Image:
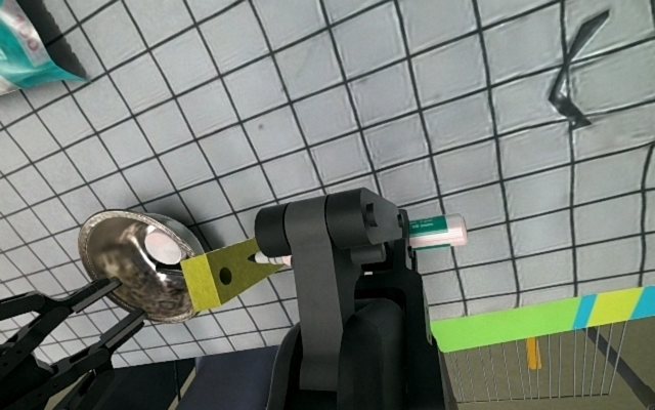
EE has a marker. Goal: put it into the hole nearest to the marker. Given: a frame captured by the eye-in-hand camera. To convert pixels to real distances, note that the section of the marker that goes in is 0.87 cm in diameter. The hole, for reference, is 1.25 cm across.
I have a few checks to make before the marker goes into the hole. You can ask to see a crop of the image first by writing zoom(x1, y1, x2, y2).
zoom(190, 220, 300, 330)
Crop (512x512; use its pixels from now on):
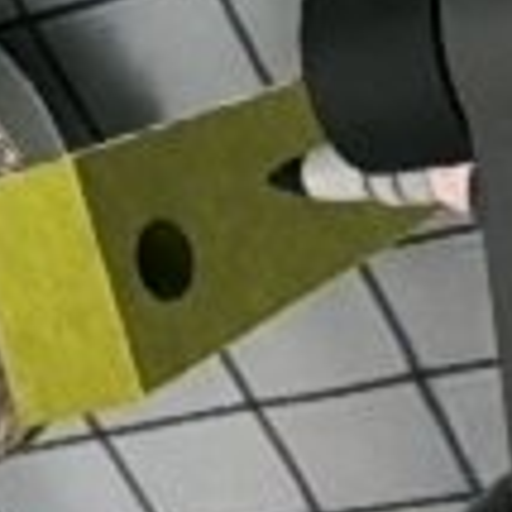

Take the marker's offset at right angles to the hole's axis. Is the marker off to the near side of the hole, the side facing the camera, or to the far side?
near

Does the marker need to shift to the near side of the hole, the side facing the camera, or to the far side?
far

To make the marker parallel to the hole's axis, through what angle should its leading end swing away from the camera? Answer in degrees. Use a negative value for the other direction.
-1

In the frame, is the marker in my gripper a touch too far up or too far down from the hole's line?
up

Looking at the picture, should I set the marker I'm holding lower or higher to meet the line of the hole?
lower
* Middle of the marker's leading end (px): [269, 180]
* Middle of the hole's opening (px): [165, 259]
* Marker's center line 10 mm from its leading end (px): [329, 171]
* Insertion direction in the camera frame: [-0.91, 0.29, 0.30]
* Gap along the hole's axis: 24.4 mm
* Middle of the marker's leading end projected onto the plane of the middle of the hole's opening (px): [132, 219]
